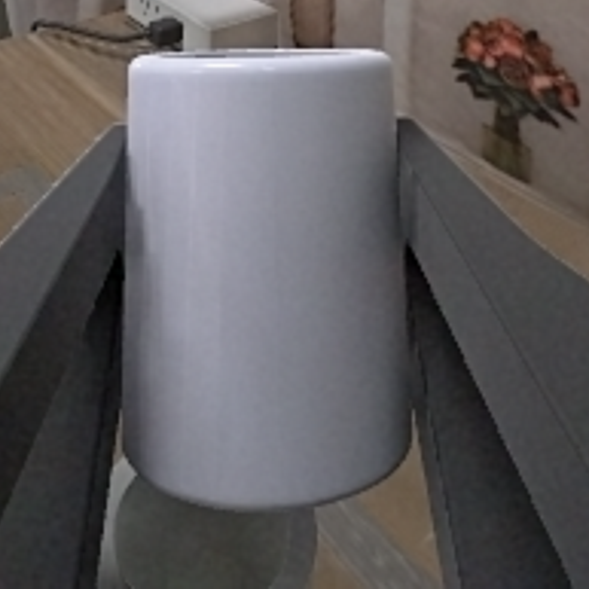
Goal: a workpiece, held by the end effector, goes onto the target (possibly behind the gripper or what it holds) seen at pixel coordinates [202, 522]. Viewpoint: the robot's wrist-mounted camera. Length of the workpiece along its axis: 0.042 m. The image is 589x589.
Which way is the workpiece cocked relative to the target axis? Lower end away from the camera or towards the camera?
Towards

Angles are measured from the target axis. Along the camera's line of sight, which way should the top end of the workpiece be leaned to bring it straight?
Toward the camera

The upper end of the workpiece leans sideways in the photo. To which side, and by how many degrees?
Left, 3°

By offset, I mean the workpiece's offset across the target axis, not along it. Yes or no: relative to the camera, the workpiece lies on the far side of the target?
Yes

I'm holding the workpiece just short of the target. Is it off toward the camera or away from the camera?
It's off away from the camera.

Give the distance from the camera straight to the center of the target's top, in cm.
12.5 cm

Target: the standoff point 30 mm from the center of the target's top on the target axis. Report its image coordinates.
(211, 282)

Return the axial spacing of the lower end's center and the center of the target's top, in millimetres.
8.5

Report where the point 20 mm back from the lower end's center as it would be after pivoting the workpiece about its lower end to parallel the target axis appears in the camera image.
(274, 278)

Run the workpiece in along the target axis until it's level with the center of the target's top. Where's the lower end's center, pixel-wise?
(263, 499)

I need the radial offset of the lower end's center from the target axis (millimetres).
7.5
